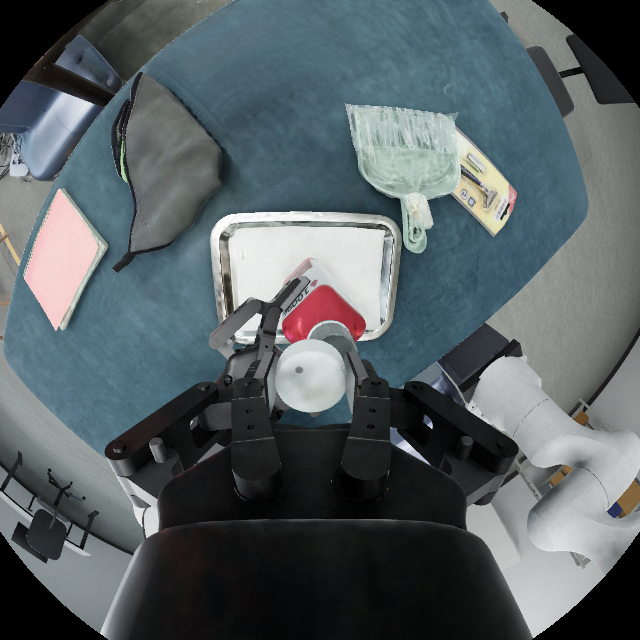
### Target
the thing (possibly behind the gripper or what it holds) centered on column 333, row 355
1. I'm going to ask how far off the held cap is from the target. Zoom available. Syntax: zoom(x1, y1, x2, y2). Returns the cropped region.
zoom(230, 260, 420, 450)
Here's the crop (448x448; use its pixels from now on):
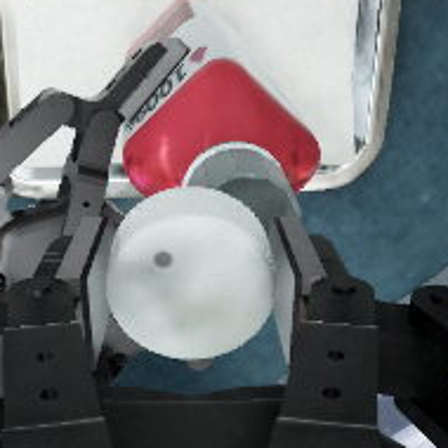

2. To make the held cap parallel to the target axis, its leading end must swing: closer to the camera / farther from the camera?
closer
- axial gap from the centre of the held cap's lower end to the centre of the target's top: 25.4 mm
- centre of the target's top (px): [244, 224]
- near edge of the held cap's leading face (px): [172, 186]
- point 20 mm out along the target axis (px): [256, 262]
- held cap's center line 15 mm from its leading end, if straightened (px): [196, 294]
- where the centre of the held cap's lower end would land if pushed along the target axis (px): [183, 208]

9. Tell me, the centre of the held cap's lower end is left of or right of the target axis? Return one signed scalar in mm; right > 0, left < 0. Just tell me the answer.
-16.8

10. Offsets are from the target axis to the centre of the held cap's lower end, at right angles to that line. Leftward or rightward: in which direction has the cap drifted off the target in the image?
Leftward

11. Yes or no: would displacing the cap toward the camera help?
No

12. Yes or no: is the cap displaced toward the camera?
Yes
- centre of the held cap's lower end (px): [190, 258]
